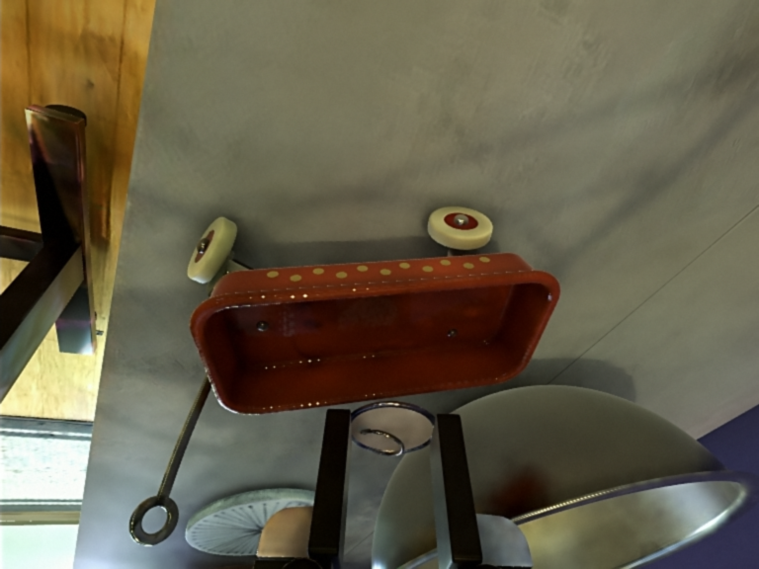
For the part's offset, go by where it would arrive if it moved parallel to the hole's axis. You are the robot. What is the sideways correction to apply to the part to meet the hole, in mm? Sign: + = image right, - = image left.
+4 mm
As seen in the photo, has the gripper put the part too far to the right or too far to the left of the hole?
It has put it too far to the left.
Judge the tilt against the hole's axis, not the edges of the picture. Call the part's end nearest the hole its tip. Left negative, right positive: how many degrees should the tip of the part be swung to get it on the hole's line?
-10.8°
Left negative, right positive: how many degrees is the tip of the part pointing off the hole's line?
10.8°
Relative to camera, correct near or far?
Near
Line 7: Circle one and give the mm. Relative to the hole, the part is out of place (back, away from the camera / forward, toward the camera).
Back, away from the camera, 27 mm
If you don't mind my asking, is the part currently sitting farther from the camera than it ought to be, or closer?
farther
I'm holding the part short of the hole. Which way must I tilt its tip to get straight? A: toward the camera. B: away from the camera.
A
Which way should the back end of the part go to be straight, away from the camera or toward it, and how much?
Away from the camera, 1.6 degrees.
